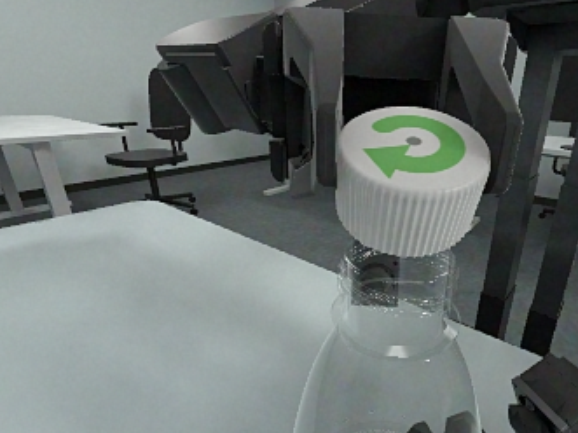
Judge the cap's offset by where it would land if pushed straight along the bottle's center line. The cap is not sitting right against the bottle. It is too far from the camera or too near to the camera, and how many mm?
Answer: Too far from the camera, by 3.2 mm.
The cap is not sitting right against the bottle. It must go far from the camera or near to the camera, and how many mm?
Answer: Near to the camera, by 3.2 mm.
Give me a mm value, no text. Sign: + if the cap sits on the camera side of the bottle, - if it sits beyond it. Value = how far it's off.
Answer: -3.2
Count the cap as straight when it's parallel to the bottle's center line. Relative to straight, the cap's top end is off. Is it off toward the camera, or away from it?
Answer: toward
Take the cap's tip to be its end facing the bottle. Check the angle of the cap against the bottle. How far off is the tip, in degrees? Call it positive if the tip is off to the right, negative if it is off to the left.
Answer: -3.7°
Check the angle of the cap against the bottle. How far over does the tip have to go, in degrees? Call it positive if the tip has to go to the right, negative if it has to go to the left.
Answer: +3.7°
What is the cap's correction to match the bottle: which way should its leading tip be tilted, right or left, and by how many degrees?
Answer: Right, 3.7 degrees
